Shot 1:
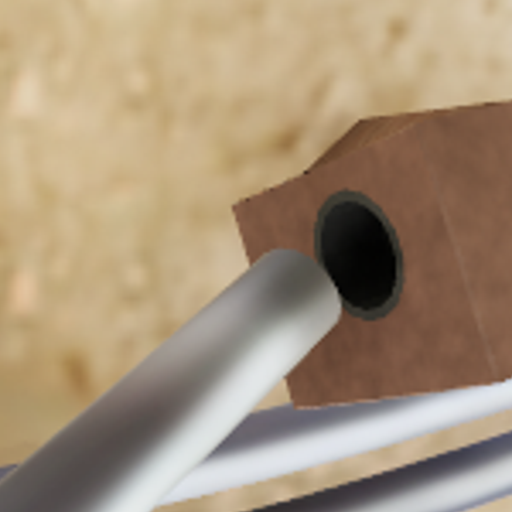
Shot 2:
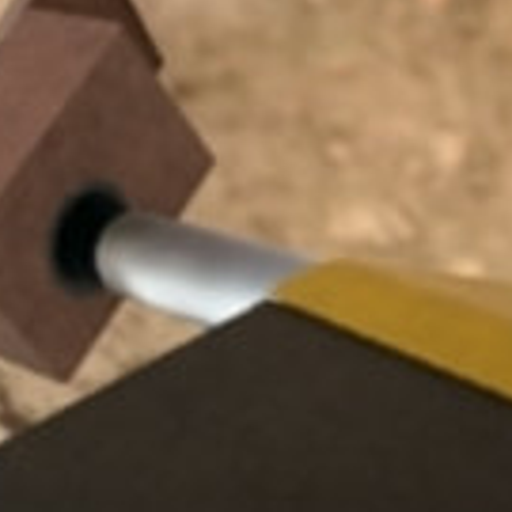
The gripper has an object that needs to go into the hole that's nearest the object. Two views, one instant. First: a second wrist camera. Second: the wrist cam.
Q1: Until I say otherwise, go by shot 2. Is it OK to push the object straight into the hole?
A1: Not yet. Tilt the object's rear end 21° farther from the camera, pivoting on its leading end. Move the object 2.1 mm farther from the camera. Then guide it straight in.
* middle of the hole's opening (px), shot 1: [357, 255]
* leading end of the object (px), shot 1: [297, 291]
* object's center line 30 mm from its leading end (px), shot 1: [126, 452]
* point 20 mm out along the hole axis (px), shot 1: [220, 298]
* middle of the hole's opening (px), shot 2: [91, 239]
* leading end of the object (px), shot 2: [135, 254]
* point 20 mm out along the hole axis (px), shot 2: [198, 272]
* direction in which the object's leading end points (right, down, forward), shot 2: [-0.36, 0.01, 0.93]
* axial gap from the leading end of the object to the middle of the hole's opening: 10.6 mm
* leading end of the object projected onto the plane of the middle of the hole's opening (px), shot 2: [80, 237]
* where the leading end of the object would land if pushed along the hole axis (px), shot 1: [367, 268]

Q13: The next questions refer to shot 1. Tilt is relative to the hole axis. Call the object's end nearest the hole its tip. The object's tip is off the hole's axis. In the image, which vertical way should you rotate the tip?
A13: Down

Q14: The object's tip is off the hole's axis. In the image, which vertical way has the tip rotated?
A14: Up

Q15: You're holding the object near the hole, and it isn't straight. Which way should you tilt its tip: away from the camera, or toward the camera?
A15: toward
